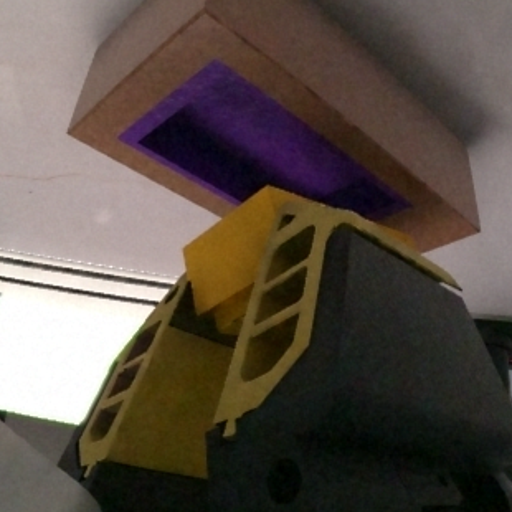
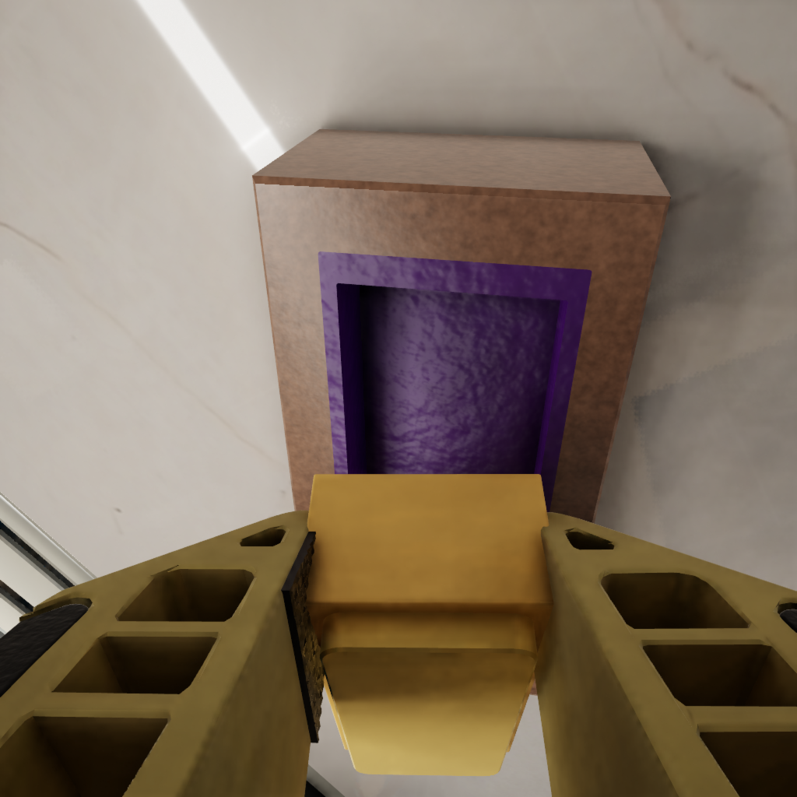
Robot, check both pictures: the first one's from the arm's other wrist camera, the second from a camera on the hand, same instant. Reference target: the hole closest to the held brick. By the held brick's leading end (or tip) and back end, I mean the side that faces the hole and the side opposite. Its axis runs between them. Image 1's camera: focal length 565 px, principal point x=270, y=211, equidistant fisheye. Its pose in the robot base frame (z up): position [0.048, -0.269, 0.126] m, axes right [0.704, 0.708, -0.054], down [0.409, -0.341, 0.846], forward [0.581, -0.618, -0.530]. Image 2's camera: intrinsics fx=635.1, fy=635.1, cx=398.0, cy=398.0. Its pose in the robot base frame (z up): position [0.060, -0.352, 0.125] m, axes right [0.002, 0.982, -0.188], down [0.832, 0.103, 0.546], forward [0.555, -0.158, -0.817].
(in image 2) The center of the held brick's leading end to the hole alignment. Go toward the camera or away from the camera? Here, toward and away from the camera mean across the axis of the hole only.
Toward

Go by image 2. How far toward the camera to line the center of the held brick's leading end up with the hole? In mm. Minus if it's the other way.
14.5

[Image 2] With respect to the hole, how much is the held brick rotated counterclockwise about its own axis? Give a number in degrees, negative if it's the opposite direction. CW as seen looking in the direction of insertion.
0

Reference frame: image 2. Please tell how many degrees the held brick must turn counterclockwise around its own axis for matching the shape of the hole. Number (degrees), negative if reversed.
0
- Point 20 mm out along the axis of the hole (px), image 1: x=269, y=236
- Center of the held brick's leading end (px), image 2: x=426, y=581

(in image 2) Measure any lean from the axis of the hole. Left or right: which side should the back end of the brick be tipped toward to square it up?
Left

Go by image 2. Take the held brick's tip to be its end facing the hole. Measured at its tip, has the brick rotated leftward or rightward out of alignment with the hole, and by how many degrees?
Leftward, 11°
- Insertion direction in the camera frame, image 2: [0.19, -0.55, 0.82]
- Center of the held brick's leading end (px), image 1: x=307, y=241
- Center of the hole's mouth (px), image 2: x=441, y=462

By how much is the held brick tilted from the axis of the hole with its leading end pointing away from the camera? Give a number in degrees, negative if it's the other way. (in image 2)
-12
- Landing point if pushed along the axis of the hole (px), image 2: x=438, y=520
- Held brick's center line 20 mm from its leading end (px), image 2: x=427, y=700
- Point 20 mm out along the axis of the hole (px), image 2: x=424, y=542
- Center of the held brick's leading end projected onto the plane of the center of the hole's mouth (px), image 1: x=308, y=195
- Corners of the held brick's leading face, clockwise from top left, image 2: x=313, y=473, x=541, y=473, x=500, y=652, x=351, y=651
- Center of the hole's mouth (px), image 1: x=273, y=173

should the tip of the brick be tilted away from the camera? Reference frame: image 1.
yes

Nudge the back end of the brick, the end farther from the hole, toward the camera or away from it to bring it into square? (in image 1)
Toward the camera
